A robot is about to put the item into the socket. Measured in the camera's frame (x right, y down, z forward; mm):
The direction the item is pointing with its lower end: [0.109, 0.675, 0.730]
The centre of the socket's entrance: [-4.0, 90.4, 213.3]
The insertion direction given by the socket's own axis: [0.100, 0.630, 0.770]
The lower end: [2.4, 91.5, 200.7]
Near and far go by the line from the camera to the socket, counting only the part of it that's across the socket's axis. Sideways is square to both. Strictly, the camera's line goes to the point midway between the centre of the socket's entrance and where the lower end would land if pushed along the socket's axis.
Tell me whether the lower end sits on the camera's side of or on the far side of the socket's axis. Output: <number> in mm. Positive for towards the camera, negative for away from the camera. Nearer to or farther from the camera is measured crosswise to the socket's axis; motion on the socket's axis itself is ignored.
10.8
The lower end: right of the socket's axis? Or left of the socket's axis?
right
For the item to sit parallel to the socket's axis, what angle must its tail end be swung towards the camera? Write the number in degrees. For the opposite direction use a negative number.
3
